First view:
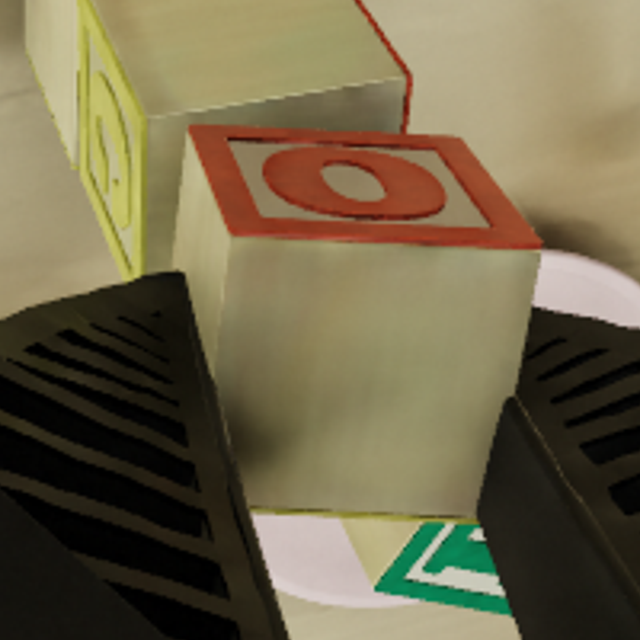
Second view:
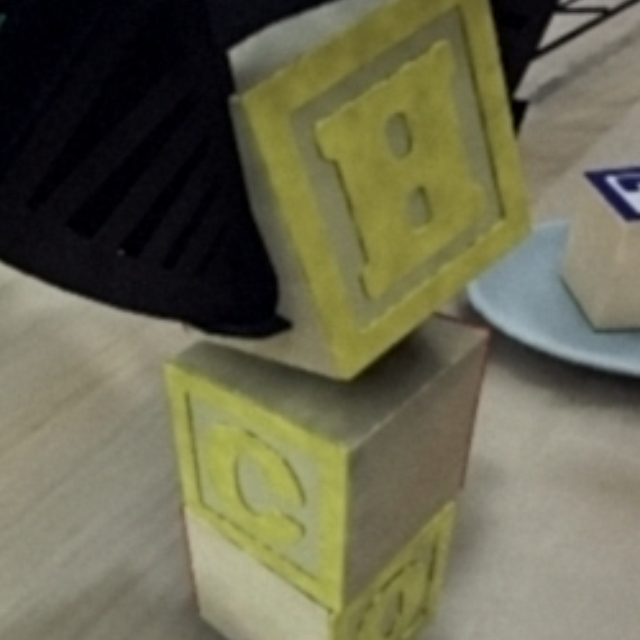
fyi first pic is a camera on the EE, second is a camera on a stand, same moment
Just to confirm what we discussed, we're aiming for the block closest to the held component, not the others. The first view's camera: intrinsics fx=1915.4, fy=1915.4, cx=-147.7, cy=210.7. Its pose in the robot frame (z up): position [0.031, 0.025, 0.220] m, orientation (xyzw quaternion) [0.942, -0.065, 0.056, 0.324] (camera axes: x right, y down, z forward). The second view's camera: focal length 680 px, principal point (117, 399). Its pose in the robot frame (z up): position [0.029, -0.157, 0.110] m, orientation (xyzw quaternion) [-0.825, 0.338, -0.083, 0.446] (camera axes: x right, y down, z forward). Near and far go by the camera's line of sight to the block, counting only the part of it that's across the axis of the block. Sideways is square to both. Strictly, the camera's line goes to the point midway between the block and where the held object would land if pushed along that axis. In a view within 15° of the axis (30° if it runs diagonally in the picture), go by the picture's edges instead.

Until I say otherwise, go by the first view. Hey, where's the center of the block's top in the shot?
(273, 203)
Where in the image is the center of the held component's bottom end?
(305, 259)
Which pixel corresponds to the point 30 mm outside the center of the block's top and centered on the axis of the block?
(369, 384)
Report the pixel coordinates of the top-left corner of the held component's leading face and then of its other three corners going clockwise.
(187, 122), (460, 135), (417, 387), (158, 375)
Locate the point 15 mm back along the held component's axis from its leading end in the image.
(333, 318)
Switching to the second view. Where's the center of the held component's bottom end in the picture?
(340, 289)
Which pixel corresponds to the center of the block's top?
(322, 344)
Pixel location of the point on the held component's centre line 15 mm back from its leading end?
(301, 176)
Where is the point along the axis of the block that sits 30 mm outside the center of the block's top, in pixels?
(325, 104)
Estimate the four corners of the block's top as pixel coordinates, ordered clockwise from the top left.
(166, 360), (305, 272), (490, 328), (346, 449)
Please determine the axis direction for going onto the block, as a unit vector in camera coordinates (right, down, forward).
[0.16, 0.79, 0.59]
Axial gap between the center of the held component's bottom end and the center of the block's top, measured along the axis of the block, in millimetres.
8.1 mm
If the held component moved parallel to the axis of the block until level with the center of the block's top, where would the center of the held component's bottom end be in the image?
(338, 345)
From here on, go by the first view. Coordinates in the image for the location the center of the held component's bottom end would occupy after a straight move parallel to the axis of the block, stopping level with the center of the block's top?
(281, 213)
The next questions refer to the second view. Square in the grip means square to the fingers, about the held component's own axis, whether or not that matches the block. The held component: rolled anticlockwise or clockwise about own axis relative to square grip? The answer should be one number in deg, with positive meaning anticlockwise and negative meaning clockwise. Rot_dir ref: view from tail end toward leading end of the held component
0
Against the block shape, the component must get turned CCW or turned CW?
CCW
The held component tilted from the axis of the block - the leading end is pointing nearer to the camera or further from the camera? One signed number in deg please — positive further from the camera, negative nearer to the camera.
-3
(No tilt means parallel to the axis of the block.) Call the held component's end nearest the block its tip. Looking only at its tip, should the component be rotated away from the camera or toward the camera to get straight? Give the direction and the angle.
Away from the camera, 3°
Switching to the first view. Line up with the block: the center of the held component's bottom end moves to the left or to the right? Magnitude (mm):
0.2 mm left
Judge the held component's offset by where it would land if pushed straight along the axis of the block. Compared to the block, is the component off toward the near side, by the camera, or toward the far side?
Toward the far side, 2.0 mm.
